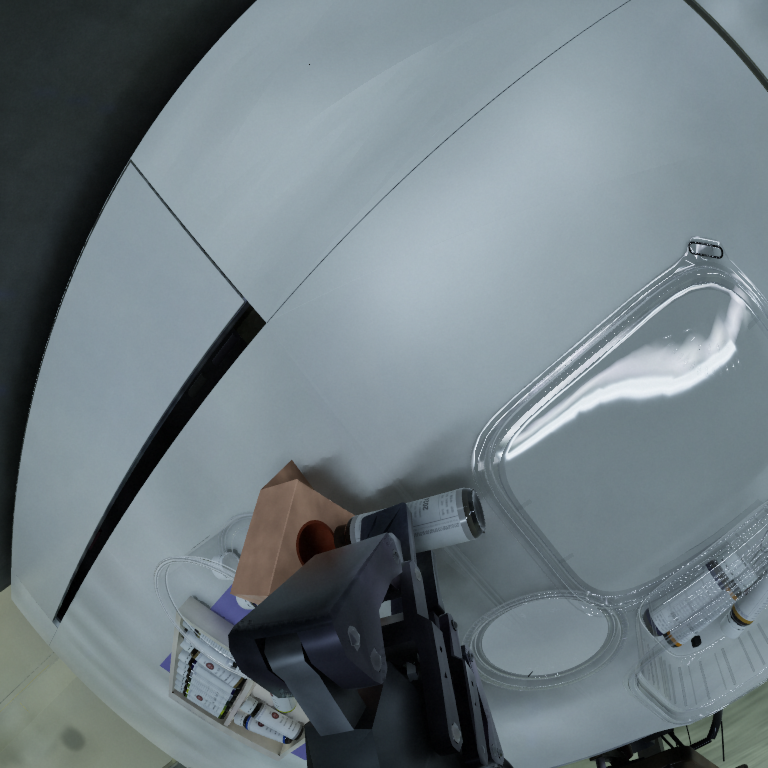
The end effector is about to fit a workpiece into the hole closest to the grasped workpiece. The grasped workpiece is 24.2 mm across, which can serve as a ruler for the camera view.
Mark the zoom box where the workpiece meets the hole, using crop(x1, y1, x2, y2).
crop(250, 310, 570, 630)
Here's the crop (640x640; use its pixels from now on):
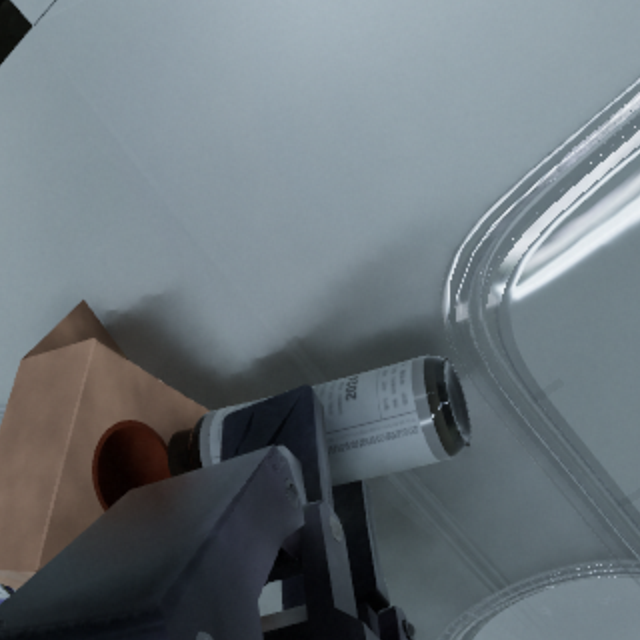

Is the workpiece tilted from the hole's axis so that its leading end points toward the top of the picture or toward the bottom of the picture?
down

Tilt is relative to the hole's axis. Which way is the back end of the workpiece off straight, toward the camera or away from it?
Away from the camera, by 13°.

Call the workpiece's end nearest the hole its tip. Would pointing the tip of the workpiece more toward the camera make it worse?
Yes

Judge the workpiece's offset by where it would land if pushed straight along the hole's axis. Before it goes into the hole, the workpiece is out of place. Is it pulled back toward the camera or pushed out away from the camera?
Pushed out

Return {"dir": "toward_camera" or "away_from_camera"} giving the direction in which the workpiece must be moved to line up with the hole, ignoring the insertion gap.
{"dir": "toward_camera"}

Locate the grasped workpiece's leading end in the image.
(187, 464)

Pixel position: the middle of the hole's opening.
(136, 475)

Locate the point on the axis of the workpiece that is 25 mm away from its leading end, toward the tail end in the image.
(276, 446)

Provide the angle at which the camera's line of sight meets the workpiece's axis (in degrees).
60°

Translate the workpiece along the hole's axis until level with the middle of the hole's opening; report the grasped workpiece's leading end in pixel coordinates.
(173, 466)
